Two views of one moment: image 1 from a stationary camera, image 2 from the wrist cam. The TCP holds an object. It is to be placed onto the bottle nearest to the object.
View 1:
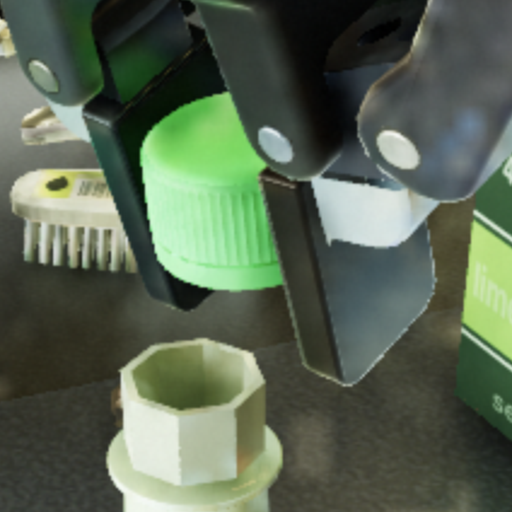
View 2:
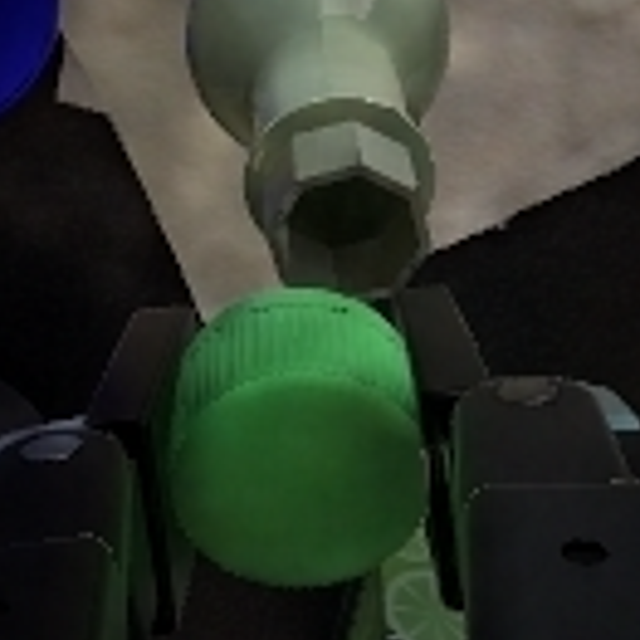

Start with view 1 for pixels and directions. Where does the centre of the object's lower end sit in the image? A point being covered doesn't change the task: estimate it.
(250, 235)

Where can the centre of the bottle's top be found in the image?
(191, 375)

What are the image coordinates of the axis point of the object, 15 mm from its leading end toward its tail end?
(239, 138)

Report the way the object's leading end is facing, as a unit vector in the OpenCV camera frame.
[0.14, 0.79, 0.59]

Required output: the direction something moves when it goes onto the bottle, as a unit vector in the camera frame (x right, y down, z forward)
[0.04, 0.85, 0.53]

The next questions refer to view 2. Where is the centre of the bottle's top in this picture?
(348, 238)

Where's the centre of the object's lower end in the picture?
(297, 395)

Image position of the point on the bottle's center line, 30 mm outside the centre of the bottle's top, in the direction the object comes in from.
(369, 397)

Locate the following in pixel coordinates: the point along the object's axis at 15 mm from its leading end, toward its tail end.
(302, 482)

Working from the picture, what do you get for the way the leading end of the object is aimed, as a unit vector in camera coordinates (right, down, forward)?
[-0.02, -0.38, 0.92]

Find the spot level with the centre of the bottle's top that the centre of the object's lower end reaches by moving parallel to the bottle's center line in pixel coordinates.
(292, 273)

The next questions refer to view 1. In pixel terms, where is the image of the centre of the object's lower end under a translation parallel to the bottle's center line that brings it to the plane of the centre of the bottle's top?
(250, 381)

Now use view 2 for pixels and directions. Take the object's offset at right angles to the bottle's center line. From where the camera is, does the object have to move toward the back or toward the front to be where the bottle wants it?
front

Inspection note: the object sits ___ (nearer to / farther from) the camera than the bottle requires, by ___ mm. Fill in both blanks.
Farther from, 4.5 mm

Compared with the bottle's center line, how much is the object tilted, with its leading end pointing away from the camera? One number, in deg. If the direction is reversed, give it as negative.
7

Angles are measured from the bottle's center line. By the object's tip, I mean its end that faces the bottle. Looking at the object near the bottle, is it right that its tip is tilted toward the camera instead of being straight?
No

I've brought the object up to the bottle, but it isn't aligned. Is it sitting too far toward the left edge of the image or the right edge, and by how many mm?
The left edge, 7.4 mm

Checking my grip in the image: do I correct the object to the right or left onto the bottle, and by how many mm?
Right, 7.4 mm

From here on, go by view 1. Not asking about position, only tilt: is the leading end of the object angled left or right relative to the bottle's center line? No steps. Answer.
Right

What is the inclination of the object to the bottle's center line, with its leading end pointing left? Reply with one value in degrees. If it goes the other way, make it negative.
-6
